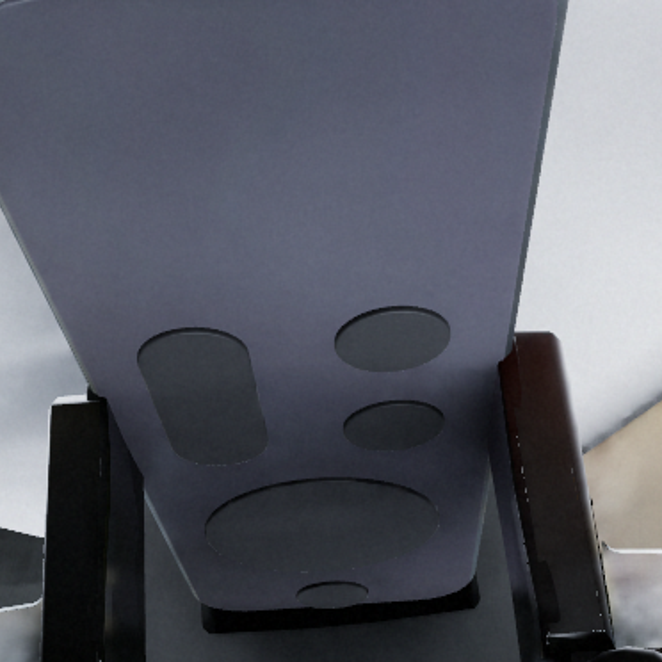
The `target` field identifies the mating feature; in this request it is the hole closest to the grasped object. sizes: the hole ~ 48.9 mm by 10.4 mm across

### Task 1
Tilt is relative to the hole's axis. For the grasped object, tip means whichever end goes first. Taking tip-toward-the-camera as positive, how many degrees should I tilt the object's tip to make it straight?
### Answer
6 degrees
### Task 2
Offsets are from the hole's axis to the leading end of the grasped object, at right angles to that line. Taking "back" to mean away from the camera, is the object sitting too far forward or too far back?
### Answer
too far back
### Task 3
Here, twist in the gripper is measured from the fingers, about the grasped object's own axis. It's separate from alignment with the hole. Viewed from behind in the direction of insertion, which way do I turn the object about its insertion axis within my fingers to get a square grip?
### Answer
Anticlockwise
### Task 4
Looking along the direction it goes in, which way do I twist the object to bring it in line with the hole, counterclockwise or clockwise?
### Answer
Twist it 2° counterclockwise.
